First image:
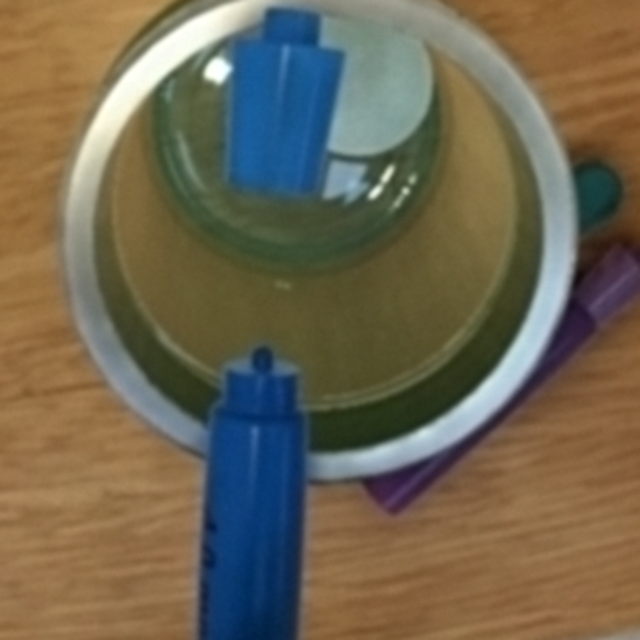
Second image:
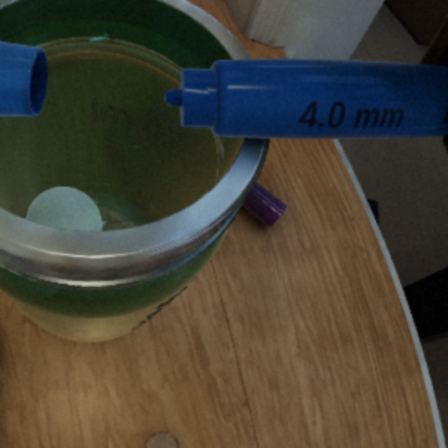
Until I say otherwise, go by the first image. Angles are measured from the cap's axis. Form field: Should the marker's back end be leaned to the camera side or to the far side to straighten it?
The back end should be leaned 4° to the far side.
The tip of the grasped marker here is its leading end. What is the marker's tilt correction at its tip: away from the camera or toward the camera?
The tip needs 4° toward the camera.
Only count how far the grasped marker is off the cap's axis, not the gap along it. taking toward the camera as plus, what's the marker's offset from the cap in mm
-3.1 mm
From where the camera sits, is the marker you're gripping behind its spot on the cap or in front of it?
Behind
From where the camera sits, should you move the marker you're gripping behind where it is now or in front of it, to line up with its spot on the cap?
In front
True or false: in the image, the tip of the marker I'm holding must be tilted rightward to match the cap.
True
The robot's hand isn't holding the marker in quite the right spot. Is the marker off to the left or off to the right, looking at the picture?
It's off to the right.
